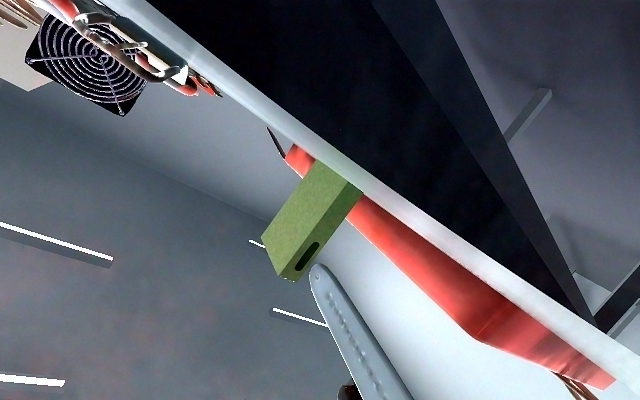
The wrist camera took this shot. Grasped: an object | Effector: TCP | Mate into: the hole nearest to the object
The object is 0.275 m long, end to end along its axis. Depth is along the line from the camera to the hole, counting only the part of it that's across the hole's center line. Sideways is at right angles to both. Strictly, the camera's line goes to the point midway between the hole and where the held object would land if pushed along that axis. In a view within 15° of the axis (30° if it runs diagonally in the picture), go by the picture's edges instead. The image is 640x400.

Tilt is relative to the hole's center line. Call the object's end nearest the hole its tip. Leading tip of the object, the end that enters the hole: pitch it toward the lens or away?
Toward the lens

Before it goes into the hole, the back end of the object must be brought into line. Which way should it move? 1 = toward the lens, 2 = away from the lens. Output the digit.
2

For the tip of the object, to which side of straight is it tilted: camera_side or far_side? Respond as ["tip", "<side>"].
["tip", "far_side"]

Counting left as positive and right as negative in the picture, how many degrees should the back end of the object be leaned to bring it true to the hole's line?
-2.1°

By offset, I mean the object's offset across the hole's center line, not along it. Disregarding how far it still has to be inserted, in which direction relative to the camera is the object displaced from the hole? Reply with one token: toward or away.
away

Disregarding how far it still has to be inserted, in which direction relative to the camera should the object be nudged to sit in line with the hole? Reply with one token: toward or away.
toward

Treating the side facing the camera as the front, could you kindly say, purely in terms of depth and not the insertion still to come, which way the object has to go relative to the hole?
Toward the front
